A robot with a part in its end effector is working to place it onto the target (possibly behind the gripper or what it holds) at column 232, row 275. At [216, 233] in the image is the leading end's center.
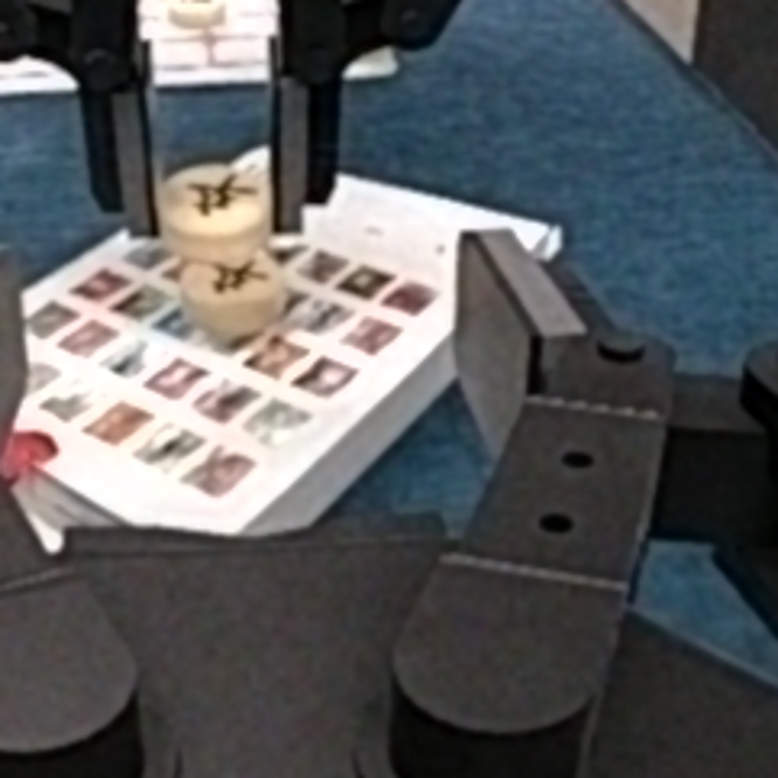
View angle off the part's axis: 54.7°
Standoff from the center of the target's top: 21.7 mm
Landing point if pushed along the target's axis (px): [219, 315]
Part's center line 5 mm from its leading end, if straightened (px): [215, 212]
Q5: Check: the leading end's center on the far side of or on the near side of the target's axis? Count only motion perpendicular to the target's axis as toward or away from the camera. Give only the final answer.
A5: Near side
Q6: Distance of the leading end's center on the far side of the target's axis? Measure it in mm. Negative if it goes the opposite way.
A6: -16.7
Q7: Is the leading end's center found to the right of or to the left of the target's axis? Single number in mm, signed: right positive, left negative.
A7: -3.2
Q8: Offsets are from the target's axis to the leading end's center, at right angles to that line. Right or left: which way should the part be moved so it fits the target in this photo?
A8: right
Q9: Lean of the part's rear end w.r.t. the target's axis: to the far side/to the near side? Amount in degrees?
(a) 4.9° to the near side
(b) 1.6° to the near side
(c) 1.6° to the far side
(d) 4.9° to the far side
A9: a
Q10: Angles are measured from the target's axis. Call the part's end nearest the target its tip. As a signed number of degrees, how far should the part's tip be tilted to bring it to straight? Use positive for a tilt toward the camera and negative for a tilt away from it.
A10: +4.9°
